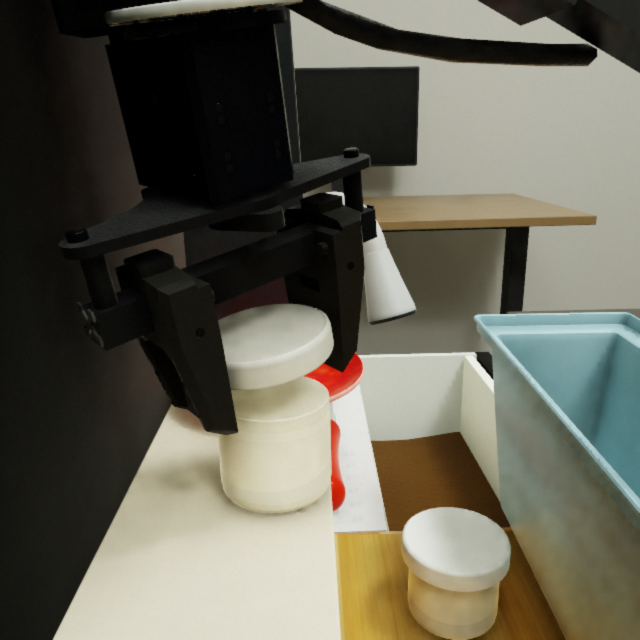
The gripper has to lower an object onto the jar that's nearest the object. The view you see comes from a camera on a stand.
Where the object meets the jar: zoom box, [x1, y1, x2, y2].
[160, 280, 400, 520]
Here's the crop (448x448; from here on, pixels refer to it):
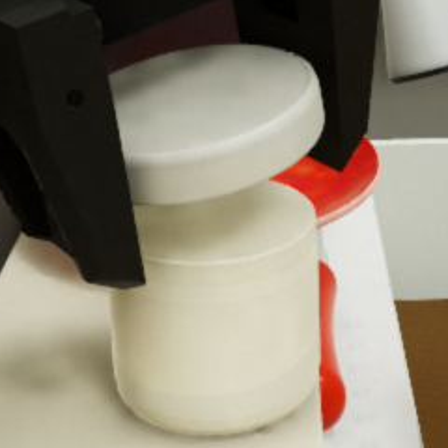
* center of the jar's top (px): (210, 214)
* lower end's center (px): (198, 138)
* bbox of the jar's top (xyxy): [103, 174, 315, 261]
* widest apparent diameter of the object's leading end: 258 px
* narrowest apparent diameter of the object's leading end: 112 px
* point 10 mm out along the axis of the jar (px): (208, 164)
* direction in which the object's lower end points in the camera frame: [0.16, 0.90, 0.40]
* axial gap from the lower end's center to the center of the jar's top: 18 mm
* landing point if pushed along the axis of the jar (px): (202, 233)
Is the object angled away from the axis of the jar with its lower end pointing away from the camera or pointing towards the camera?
away
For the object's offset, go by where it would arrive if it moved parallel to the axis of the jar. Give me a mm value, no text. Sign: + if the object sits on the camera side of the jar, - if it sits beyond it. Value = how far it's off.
8
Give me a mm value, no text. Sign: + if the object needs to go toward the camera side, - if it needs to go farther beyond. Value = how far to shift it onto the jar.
-8
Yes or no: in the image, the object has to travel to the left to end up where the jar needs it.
No
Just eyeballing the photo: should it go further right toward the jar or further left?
It should go further right.
